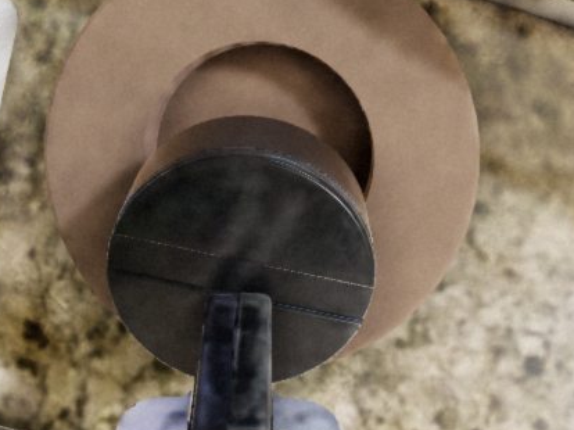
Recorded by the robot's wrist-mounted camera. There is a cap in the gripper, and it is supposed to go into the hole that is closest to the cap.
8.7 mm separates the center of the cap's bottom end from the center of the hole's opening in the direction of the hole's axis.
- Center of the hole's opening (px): (257, 158)
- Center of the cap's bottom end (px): (247, 226)
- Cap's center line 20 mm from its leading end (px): (240, 275)
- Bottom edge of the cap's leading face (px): (249, 325)
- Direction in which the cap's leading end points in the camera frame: [0.01, -0.37, 0.93]
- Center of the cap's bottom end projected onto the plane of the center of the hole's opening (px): (251, 219)

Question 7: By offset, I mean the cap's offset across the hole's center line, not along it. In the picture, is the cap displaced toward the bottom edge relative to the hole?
Yes

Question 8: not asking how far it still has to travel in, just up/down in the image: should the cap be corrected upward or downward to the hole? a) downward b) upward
b

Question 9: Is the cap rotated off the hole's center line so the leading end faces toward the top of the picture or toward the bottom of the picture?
Up

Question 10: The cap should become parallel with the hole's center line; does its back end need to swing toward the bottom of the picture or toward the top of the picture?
Up

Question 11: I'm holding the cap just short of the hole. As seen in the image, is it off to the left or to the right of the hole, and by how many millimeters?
To the left, 1.4 mm

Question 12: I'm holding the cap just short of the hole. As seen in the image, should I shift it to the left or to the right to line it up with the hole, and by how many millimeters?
To the right, 1.4 mm

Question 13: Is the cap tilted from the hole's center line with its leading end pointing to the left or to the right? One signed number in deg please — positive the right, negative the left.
-3
